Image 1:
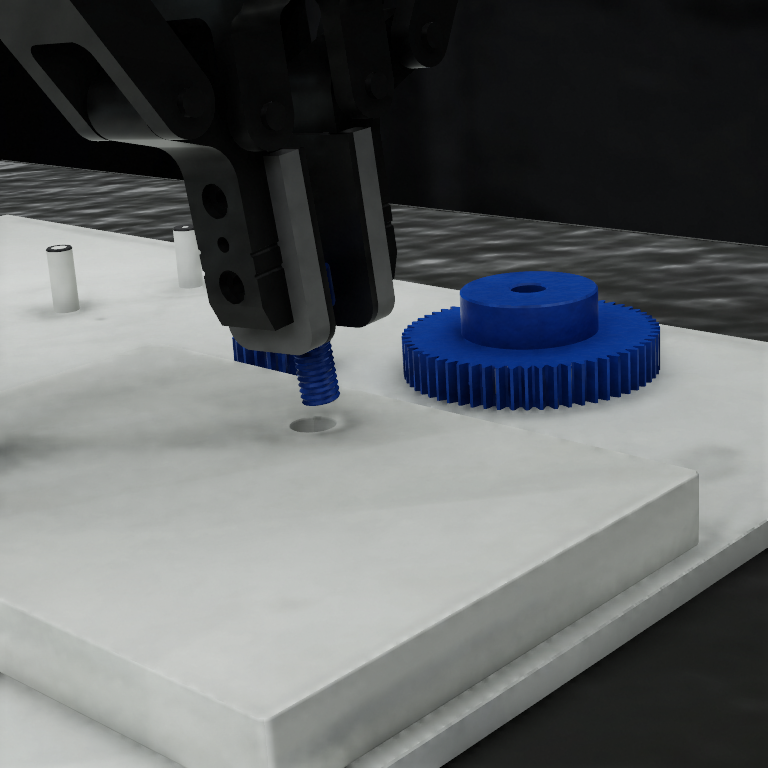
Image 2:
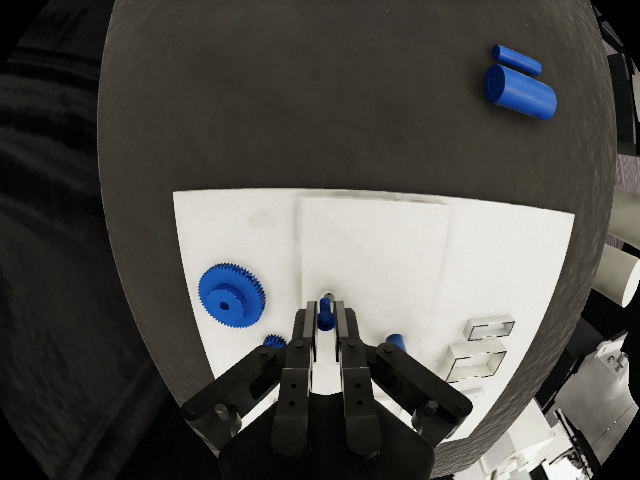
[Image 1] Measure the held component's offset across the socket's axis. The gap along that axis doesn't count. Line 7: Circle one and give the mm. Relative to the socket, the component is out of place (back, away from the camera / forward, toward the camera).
Back, away from the camera, 2.1 mm
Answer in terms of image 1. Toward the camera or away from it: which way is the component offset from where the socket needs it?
Away
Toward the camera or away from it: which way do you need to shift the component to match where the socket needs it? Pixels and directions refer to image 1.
Toward
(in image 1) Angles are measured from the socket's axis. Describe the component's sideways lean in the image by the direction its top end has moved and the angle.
Left, 6°
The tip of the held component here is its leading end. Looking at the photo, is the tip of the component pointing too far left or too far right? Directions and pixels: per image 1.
It's pointing too far right.
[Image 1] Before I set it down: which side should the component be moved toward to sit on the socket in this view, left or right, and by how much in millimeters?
Left, 1.9 millimeters
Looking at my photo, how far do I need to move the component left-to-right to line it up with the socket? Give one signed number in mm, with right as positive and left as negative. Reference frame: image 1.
-1.9 mm
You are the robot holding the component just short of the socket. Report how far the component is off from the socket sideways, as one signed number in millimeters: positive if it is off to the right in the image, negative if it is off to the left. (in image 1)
+1.9 mm
